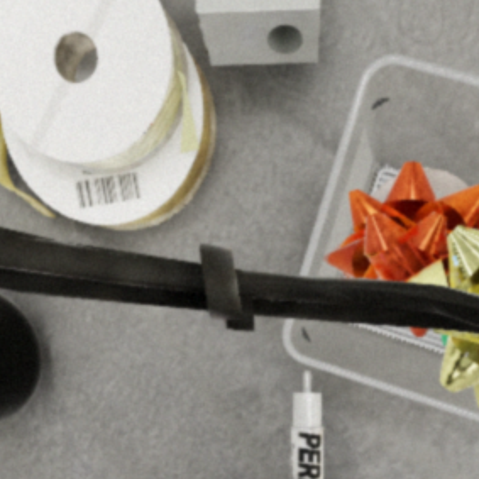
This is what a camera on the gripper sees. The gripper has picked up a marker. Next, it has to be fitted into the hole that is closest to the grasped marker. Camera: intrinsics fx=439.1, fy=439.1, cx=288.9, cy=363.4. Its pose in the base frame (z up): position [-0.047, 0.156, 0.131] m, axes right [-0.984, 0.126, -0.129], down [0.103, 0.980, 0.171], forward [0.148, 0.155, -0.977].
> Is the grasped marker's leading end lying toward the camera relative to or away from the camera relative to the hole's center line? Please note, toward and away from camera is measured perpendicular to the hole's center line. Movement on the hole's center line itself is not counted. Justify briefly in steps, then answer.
Leading end at [307, 370], hole at [285, 40]
Gap along the axis ≈ 128.8 mm
Pushed straight in, it lands at [304, 63]
Its miss has a component of 23.7 px away from the camera
Scale that way ≈ 1.94 px/mm
Offset = 23.7 / 1.94 = 12.2 mm
Answer: away

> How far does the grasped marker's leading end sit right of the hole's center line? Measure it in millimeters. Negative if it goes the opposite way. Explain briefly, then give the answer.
Leading end at [307, 370], hole at [285, 40]
Gap along the axis ≈ 128.8 mm
Pushed straight in, it lands at [304, 63]
Its miss has a component of 18.9 px right
Scale that way ≈ 2.47 px/mm
Offset = 18.9 / 2.47 = 7.7 mm
Answer: 7.7

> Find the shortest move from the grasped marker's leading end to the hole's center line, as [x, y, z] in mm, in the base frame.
[5.9, -3.7, 12.6]

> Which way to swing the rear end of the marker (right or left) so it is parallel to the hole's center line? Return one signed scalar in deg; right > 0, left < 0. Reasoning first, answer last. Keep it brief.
Leading end at [307, 370]
30 mm back along its center line: [306, 447]
If it were straight, that would be at [308, 447]
The difference has a component of 1.6 px left
At about 2.56 px/mm, that's 1.6 / 2.56 = 0.6 mm
Its rear end leans asin(0.6 / 30) = 1° that way, so its leading end points right
Answer: 1

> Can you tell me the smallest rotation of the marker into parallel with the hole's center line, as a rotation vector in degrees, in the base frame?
[0, 0, 1]

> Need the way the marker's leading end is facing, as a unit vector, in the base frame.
[-0.10, -0.96, -0.25]

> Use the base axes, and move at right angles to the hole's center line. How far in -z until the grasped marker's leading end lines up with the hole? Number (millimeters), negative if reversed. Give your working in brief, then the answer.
Move right ≈ -7.6 mm, along [-0.99, 0.11, -0.11]
Move away from the camera ≈ -12.2 mm, along [0.14, 0.23, -0.96]
z: -7.6 × -0.11 + -12.2 × -0.96 = 12.5 mm
Answer: -12.5

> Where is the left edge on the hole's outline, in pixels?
[267, 40]

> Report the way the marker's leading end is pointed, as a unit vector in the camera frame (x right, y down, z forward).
[0.01, -1.00, 0.08]

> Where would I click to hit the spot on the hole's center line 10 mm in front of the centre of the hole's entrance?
[285, 64]

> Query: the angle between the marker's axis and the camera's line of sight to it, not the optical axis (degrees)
86°
